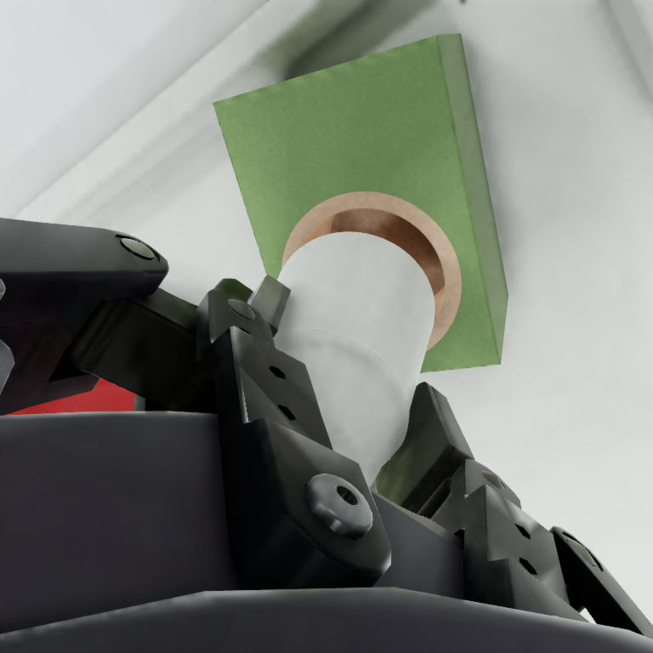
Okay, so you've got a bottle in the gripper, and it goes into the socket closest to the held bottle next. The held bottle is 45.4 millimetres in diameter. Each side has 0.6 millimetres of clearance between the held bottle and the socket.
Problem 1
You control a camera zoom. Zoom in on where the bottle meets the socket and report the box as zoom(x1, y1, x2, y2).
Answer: zoom(240, 130, 530, 420)
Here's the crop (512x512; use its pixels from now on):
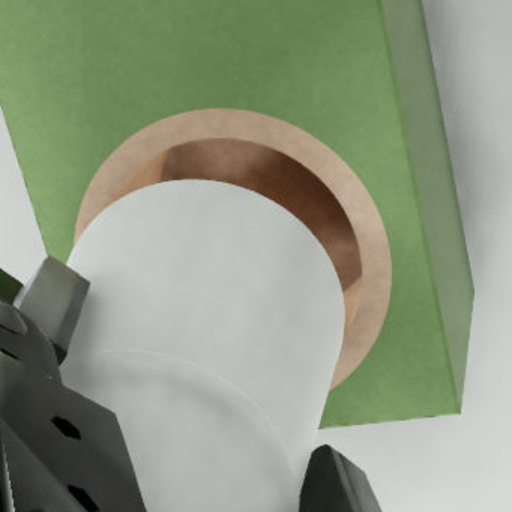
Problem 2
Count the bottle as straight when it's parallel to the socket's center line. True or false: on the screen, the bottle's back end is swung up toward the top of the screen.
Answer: False
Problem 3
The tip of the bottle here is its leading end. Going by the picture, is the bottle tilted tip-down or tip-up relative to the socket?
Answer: tip-up
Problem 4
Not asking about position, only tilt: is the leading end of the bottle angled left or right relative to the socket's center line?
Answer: Left
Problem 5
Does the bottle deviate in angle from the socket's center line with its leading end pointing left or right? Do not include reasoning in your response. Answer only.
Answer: Left
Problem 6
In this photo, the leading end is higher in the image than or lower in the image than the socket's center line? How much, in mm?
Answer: 0 mm
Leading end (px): (201, 311)
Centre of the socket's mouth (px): (226, 270)
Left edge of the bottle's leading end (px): (65, 301)
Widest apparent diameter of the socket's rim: 269 px
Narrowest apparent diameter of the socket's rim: 245 px
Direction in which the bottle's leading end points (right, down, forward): [0.20, -0.49, 0.85]
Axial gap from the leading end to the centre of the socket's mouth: 18 mm
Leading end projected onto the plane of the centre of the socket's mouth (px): (226, 273)
